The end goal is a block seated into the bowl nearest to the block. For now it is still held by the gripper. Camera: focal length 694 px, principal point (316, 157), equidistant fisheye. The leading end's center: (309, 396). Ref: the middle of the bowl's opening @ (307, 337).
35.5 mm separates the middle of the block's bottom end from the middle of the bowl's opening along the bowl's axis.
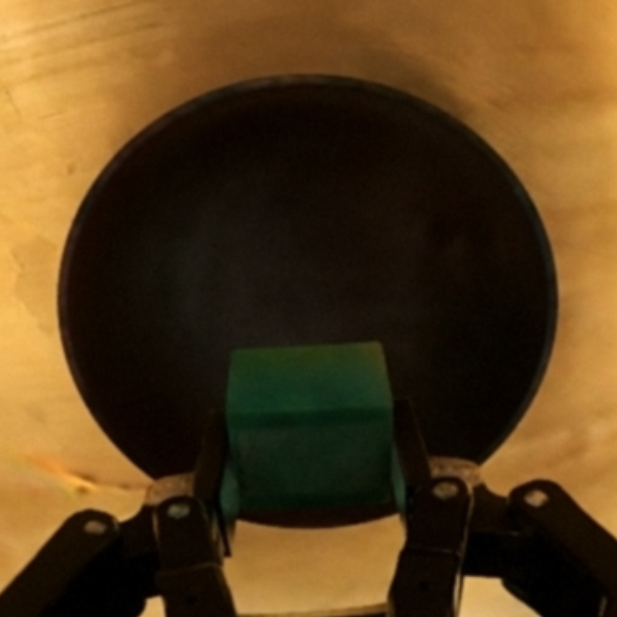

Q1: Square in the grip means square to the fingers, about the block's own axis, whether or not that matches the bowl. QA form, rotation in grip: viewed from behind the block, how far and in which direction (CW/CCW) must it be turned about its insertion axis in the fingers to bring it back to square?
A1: 2° CCW
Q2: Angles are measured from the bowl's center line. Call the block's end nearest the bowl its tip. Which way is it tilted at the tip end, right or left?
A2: left
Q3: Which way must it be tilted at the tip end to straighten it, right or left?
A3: right
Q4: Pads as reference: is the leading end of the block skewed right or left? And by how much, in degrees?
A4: 0 deg
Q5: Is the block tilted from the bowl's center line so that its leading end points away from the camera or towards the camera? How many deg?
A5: 9 deg towards
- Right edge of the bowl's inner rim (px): (549, 332)
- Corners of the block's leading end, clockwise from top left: (231, 346), (381, 338), (380, 439), (245, 446)
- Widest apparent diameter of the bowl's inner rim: 484 px
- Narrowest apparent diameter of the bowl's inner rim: 435 px
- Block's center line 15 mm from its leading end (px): (311, 433)
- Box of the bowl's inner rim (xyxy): [66, 86, 549, 523]
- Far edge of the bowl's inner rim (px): (306, 523)
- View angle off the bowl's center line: 27 deg
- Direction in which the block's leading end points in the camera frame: [-0.04, -0.35, 0.94]
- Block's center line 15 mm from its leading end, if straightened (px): (309, 426)
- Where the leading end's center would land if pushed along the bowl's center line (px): (310, 339)
